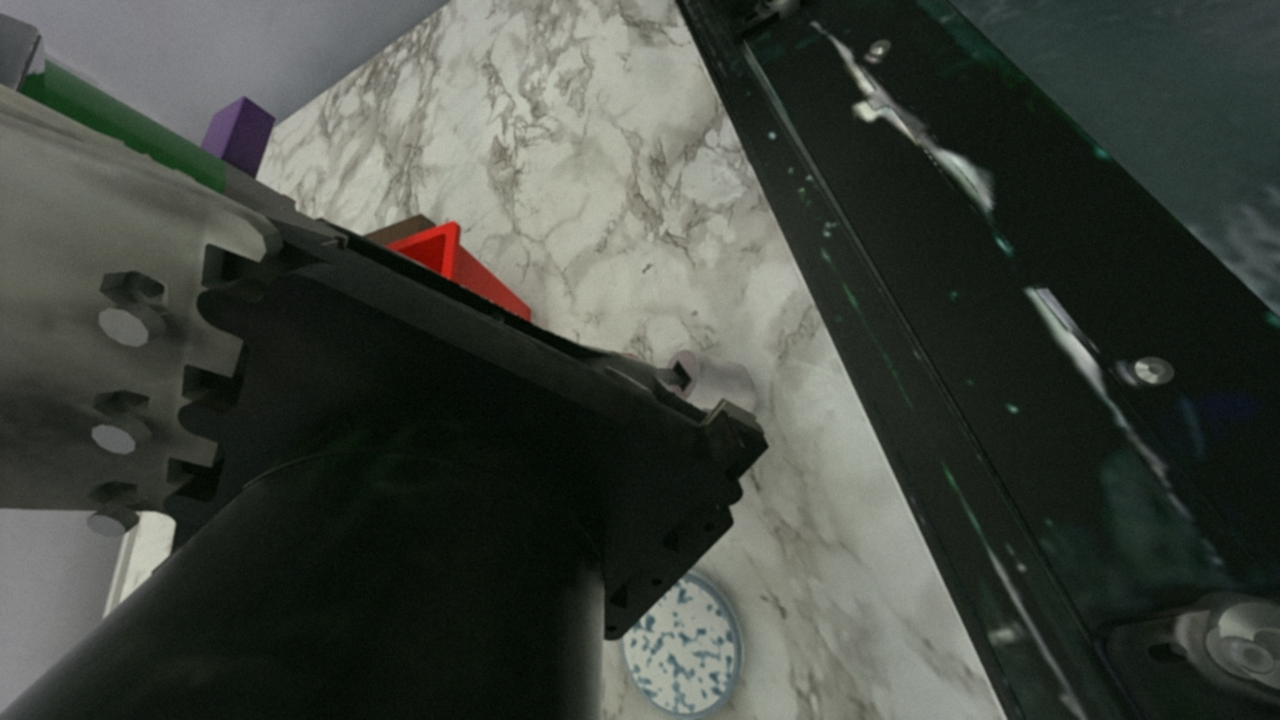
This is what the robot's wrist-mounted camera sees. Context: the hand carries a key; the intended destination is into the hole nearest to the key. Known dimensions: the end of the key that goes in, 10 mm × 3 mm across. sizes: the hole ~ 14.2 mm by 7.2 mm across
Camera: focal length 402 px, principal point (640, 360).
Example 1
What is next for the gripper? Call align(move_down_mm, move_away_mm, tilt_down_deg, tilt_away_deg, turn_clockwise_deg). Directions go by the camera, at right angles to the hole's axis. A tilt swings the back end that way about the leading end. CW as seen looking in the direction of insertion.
align(-0.8, -0.2, -7, 22, -1)
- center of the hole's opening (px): (680, 375)
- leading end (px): (677, 376)
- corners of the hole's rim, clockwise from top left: (678, 361), (690, 378), (682, 390), (671, 372)
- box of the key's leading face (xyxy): [670, 369, 684, 384]
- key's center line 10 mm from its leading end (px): (667, 376)
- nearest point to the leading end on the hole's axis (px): (678, 375)
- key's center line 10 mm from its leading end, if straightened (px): (662, 373)
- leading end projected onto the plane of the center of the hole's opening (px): (679, 377)
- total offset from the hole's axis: 0.1 cm
